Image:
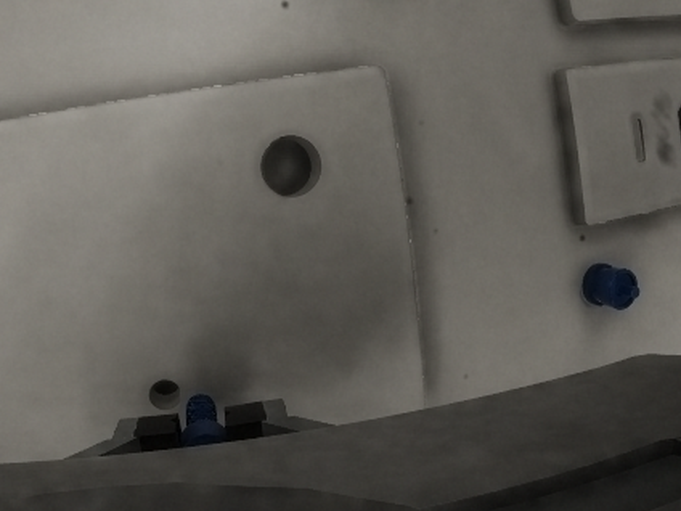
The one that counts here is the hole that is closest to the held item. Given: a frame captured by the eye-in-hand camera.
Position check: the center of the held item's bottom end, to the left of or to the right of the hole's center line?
Right
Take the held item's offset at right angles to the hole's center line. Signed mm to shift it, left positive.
9.6 mm
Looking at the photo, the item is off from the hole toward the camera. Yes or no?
No
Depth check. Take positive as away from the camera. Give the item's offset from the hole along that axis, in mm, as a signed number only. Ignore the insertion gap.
+2.6
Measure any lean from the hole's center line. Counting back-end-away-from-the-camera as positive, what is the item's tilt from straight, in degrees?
6 degrees
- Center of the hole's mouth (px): (165, 395)
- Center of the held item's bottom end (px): (200, 407)
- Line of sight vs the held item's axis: 25°
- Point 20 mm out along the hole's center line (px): (164, 419)
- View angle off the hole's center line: 18°
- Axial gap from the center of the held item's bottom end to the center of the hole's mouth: 0.0047 m
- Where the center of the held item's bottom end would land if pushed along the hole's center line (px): (199, 401)
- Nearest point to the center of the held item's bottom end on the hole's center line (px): (165, 400)
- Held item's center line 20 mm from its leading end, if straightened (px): (204, 432)
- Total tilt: 6°
